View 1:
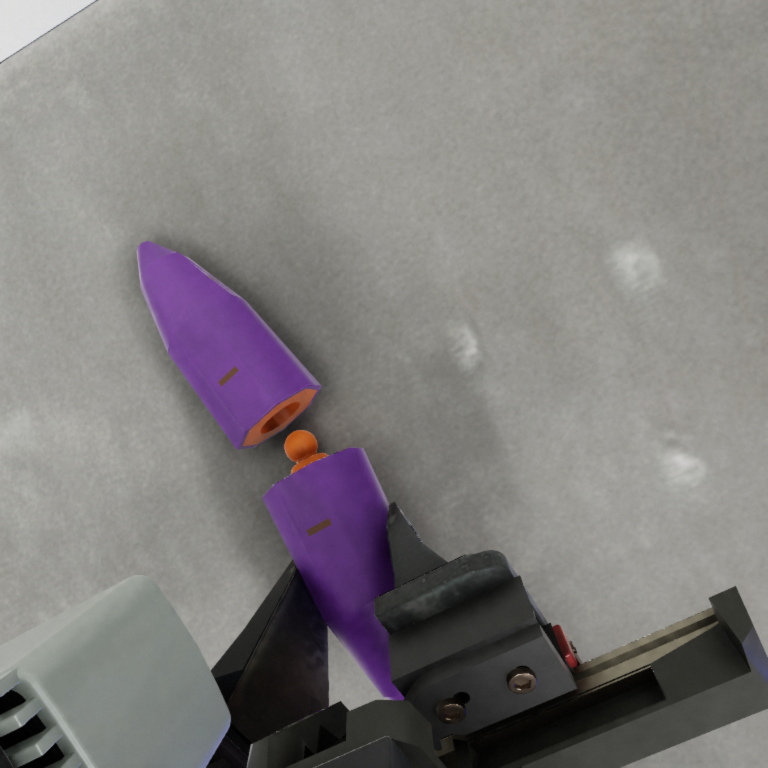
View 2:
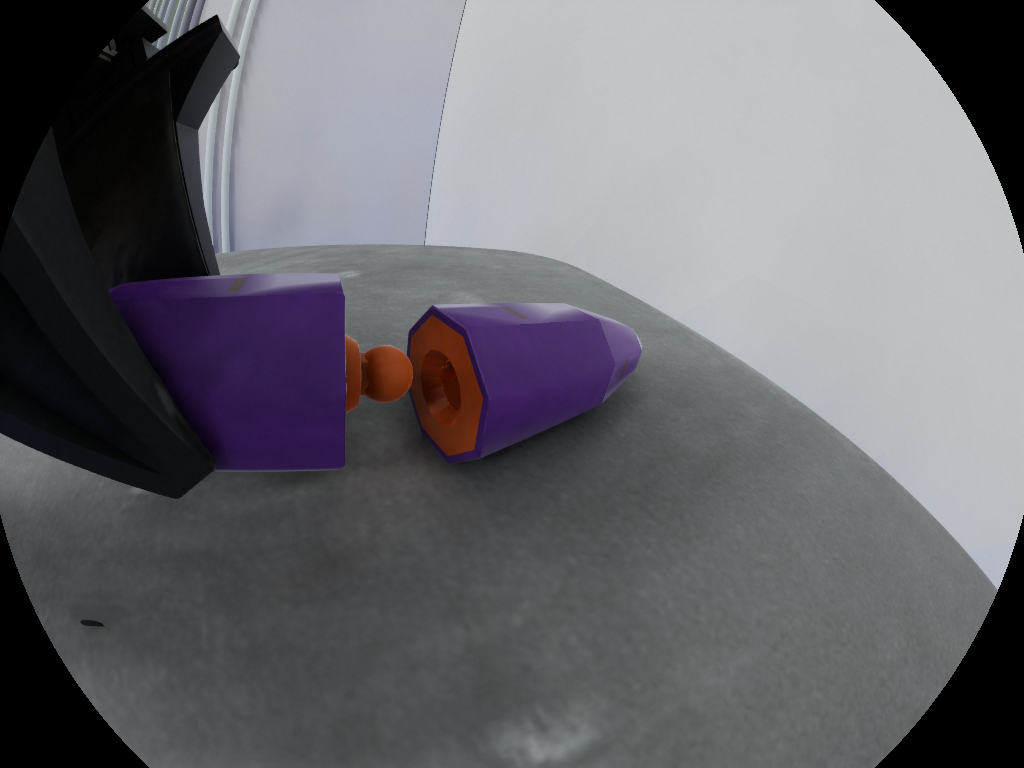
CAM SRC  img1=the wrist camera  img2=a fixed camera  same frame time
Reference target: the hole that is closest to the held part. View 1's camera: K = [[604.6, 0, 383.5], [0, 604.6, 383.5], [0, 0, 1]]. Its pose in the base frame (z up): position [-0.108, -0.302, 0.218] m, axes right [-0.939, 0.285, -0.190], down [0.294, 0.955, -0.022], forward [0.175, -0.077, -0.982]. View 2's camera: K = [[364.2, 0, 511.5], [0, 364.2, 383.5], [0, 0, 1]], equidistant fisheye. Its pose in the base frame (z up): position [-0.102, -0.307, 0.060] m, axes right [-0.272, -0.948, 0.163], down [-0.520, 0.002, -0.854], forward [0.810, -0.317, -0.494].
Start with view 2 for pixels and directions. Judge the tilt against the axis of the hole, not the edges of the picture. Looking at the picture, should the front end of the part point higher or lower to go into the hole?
higher

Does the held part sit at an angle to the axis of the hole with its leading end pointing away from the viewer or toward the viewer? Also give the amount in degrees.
toward, 7°

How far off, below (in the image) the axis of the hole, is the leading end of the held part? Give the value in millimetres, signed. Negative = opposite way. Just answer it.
-4.2

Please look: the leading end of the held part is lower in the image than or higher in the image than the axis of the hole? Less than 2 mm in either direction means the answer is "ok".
higher

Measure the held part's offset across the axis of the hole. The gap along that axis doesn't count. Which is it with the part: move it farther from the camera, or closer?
Move it farther from the camera, 6.0 mm.

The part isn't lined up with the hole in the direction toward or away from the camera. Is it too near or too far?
Too near

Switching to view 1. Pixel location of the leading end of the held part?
(294, 431)

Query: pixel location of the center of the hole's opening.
(280, 417)

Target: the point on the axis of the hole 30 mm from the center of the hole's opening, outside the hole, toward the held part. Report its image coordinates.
(334, 484)

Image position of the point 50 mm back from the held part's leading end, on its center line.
(360, 570)

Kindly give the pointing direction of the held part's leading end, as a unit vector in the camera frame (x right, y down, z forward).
[-0.46, -0.86, 0.22]

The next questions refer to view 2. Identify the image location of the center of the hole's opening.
(439, 388)

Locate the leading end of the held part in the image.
(411, 373)

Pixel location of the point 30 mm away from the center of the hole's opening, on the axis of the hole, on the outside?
(306, 420)

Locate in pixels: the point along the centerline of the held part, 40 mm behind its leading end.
(205, 376)

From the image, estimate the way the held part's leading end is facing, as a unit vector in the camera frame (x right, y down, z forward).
[0.84, -0.02, 0.54]

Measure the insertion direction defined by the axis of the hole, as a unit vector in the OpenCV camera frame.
[0.75, -0.20, 0.63]

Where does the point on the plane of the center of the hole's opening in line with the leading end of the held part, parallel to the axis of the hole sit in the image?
(448, 366)

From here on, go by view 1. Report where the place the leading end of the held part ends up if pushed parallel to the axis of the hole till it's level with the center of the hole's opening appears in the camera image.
(278, 412)
